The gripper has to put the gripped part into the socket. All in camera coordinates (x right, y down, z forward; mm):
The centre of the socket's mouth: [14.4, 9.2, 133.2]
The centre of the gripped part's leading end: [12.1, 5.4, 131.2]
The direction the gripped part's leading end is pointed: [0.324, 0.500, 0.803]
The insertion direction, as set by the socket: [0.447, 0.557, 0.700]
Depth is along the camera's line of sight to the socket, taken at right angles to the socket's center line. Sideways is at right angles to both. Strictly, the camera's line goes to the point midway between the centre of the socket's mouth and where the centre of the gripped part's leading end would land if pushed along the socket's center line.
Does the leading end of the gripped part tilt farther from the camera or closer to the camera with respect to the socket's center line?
Farther
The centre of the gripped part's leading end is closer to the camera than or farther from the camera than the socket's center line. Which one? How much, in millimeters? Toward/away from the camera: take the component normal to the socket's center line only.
Farther, 1.6 mm
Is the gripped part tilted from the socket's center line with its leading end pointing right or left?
Left
